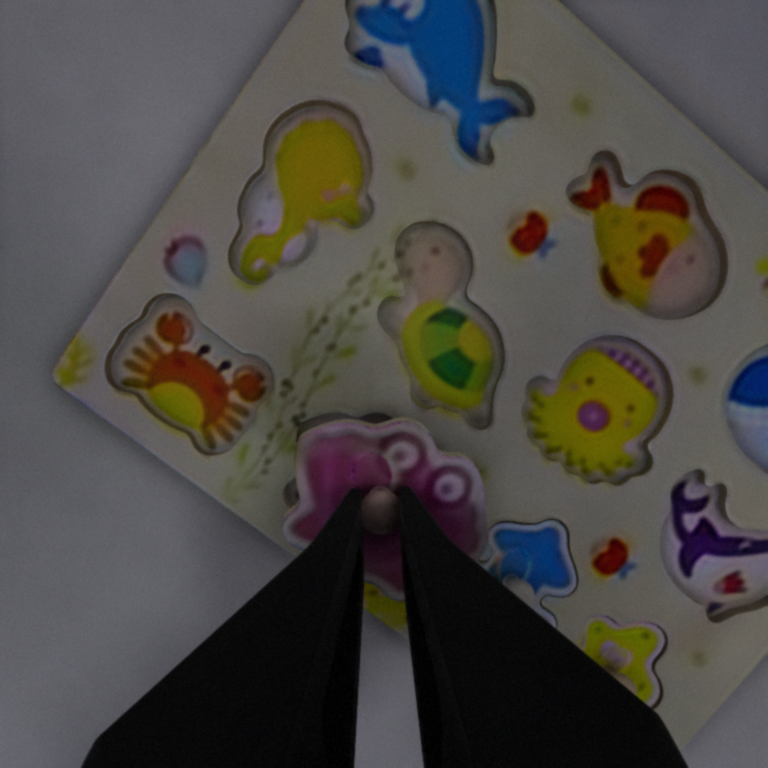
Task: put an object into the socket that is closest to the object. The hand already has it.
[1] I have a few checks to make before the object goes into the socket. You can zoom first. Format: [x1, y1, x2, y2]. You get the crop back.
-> [240, 340, 570, 670]
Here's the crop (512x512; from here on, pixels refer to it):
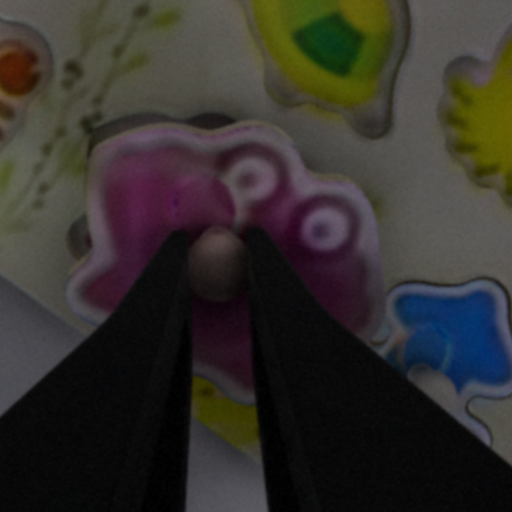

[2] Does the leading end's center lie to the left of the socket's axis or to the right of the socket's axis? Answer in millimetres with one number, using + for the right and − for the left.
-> +7.8

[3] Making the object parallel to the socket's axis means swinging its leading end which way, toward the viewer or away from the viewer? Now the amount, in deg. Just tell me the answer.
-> 5° away

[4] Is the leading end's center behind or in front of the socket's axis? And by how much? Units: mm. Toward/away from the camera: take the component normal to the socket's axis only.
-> 5.9 mm in front

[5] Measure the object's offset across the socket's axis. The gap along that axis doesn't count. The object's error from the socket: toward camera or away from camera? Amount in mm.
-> Toward camera, 5.9 mm.

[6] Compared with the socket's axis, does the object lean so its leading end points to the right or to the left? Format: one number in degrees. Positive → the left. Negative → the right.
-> +1
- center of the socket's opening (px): (193, 217)
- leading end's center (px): (228, 251)
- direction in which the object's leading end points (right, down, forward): [-0.04, -0.19, 0.98]
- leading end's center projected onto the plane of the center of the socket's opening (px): (224, 195)
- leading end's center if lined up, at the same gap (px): (187, 280)
